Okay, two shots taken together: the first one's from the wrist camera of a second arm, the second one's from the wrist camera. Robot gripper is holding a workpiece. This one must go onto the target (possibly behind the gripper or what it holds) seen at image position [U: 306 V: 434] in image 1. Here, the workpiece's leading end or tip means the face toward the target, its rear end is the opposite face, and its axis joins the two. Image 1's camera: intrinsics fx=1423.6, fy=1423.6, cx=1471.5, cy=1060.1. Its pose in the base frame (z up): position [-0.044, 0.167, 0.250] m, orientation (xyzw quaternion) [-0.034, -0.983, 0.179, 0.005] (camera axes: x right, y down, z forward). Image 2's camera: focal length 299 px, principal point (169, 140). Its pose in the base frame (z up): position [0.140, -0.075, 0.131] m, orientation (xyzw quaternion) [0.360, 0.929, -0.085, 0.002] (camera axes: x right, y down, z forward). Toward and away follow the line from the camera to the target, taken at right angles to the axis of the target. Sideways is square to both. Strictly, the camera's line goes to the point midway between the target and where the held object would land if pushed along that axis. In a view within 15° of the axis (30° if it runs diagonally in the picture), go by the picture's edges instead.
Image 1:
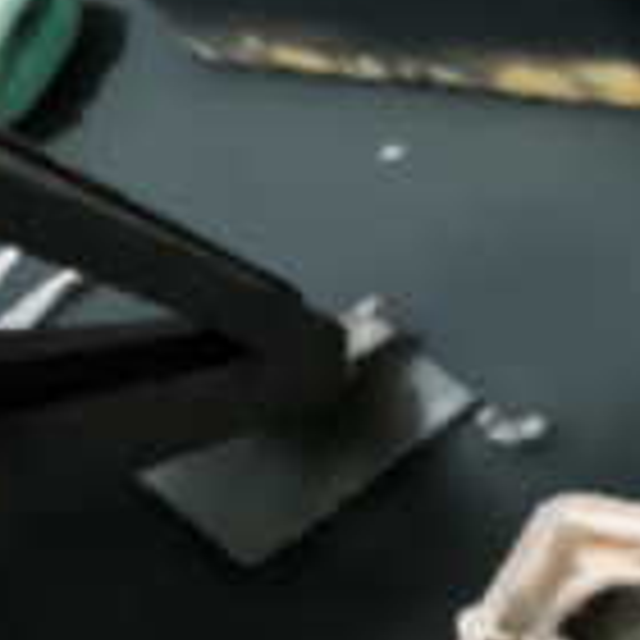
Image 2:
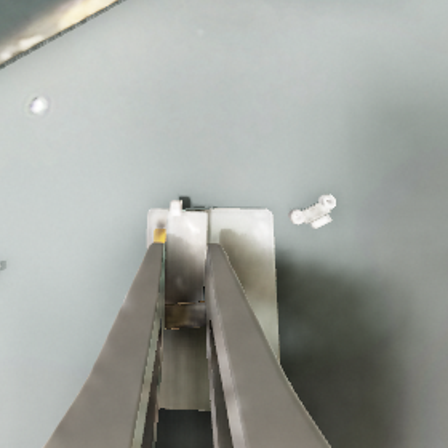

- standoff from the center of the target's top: 2.0 mm
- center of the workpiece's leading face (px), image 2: (185, 265)

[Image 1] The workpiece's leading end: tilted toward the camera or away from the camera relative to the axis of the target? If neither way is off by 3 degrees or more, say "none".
none

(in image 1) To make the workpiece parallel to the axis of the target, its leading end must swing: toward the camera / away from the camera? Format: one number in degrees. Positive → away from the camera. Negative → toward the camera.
-1
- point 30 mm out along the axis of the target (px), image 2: (223, 375)

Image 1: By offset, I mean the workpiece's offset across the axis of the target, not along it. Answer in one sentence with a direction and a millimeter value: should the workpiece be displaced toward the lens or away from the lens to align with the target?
It should be displaced 7.7 mm toward the lens.

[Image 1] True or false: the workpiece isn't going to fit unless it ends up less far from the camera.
True
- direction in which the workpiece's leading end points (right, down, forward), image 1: [-0.02, 0.34, 0.94]
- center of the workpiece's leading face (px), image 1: (324, 374)
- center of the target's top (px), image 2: (210, 305)
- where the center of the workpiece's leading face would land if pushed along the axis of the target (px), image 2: (185, 263)
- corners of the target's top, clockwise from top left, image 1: (132, 472), (362, 310), (477, 396), (246, 569)
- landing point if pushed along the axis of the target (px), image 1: (332, 382)
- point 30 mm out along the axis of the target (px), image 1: (166, 295)
